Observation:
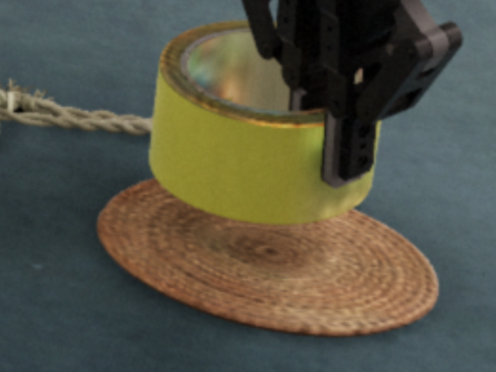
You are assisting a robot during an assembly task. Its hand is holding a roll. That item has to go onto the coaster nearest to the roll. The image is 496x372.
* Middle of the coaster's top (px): (268, 248)
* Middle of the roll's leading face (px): (260, 169)
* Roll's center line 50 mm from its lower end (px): (272, 70)
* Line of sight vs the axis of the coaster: 66.6°
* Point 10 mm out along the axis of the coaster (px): (272, 228)
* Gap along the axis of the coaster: 30 mm
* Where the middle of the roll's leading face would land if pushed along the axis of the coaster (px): (246, 228)
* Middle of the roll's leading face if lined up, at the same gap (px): (282, 188)
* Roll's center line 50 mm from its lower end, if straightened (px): (283, 67)
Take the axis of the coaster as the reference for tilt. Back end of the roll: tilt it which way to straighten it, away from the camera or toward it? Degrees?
Away from the camera, 6.6°
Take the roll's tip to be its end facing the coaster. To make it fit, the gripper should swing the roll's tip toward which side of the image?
Left
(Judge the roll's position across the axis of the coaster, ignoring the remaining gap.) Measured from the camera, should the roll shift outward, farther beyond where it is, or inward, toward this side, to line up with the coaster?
Inward
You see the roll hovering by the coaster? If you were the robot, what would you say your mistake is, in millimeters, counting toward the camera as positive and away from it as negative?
-16 mm
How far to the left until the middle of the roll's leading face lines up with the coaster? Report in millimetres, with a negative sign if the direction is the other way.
-11
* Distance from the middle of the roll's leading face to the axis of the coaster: 20 mm
